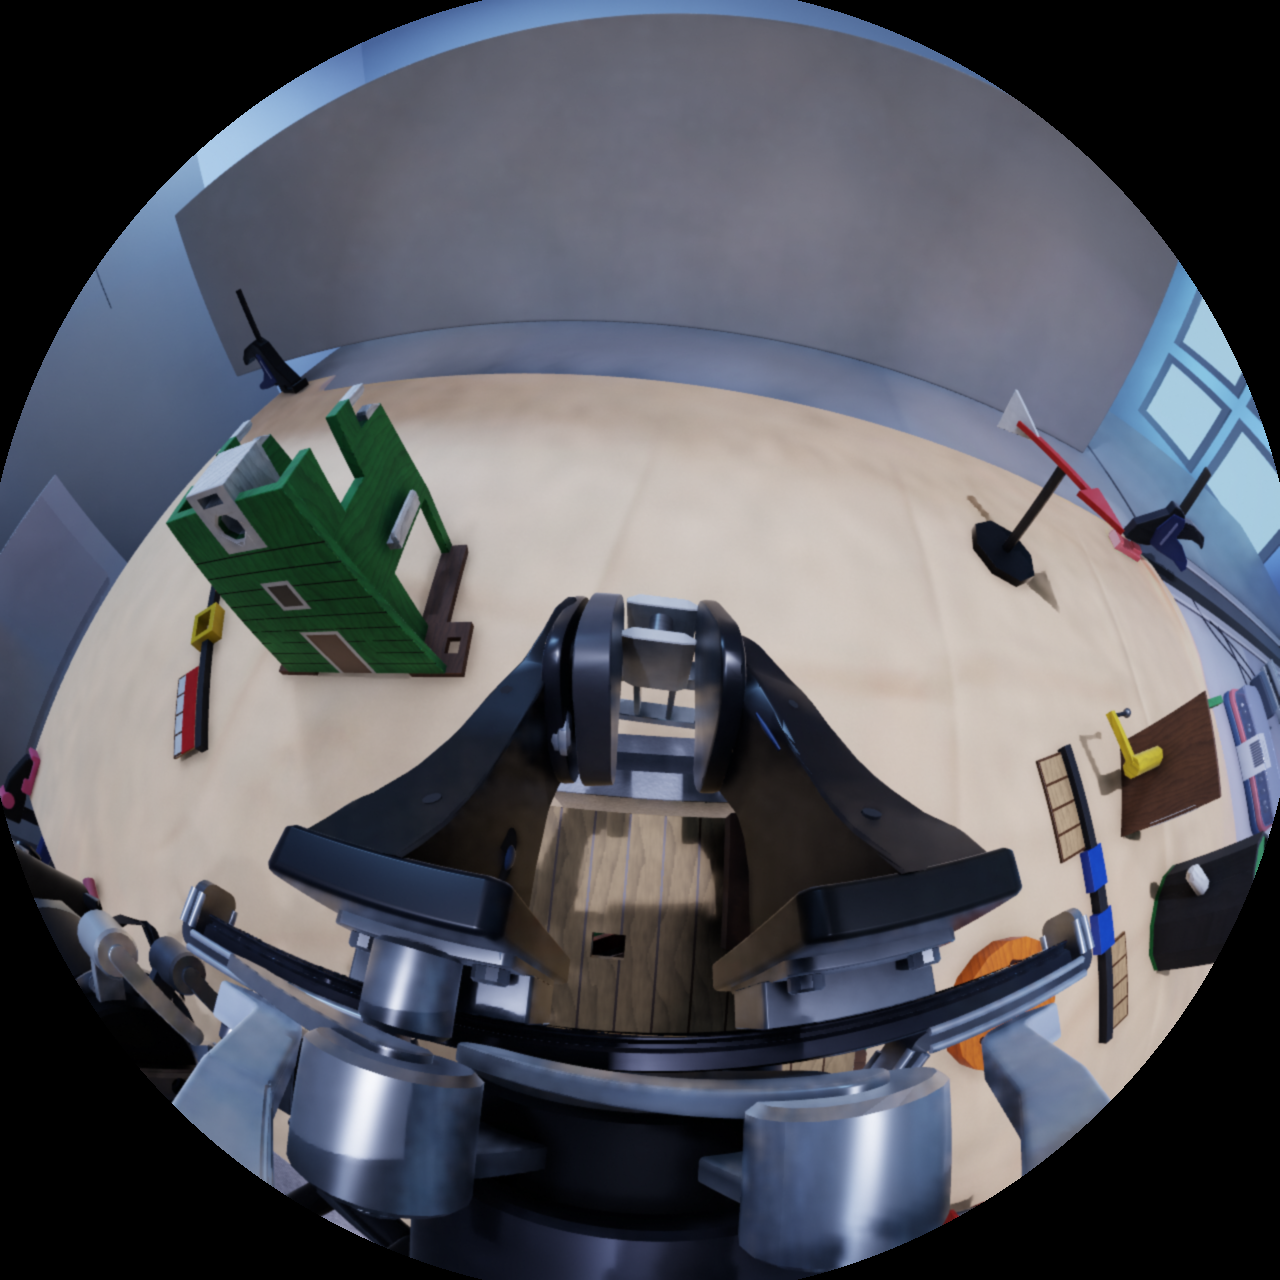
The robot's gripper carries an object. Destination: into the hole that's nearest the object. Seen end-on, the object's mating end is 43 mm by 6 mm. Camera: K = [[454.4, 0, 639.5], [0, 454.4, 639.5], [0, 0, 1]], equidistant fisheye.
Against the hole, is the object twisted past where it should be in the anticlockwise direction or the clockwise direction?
clockwise
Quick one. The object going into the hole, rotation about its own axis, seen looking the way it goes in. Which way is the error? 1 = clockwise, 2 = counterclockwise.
1
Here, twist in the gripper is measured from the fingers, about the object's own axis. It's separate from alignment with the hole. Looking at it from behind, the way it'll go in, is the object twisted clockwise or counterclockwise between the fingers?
clockwise
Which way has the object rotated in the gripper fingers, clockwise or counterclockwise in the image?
Clockwise
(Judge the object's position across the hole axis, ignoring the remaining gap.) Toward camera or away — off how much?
12 mm away from the camera.
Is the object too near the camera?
No
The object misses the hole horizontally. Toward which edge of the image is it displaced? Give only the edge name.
right
